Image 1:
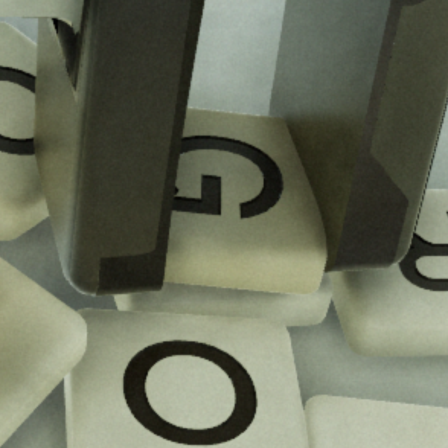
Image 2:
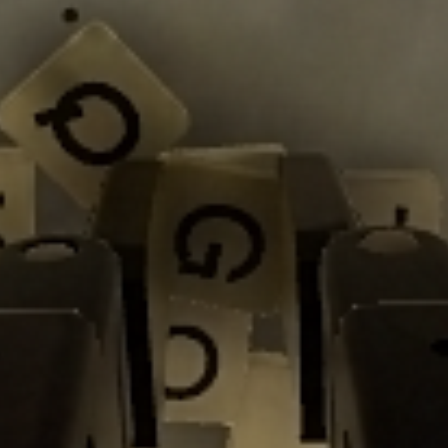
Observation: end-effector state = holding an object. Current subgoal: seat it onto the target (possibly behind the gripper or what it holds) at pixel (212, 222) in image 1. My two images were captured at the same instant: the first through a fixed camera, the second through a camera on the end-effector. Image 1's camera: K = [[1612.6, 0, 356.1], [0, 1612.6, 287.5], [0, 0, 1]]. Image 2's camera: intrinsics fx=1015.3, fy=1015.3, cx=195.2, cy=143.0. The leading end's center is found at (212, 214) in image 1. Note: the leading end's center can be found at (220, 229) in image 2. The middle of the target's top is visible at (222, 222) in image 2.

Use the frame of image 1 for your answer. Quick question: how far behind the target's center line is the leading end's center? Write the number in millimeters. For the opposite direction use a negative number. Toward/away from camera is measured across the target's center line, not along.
-1

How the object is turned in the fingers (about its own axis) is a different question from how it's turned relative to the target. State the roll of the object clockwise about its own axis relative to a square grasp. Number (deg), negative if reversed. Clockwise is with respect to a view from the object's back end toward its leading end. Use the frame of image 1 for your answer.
13

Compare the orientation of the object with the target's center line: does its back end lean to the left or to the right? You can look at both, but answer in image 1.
left

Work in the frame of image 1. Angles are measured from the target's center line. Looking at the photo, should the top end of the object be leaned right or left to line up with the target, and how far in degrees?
Right, 3°

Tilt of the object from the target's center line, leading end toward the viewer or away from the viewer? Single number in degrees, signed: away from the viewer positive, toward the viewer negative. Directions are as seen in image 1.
3

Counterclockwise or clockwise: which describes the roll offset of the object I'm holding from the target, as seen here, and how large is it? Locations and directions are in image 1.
Clockwise, 15°.

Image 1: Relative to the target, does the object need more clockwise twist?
No.
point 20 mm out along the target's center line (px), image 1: (256, 39)
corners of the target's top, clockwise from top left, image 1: (87, 155), (282, 153), (341, 290), (131, 301)
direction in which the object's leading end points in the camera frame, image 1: [-0.19, 0.69, 0.70]
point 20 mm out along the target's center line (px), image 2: (235, 277)
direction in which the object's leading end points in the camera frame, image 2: [0.01, -0.27, 0.96]
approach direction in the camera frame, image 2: [-0.05, -0.24, 0.97]
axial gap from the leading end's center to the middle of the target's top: 1 mm
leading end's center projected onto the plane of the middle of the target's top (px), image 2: (220, 225)
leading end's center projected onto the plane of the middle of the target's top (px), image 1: (209, 225)

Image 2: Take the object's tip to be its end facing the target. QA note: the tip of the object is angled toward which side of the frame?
Right

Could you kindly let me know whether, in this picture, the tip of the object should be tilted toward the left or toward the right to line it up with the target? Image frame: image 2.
The tip should be tilted toward the left.
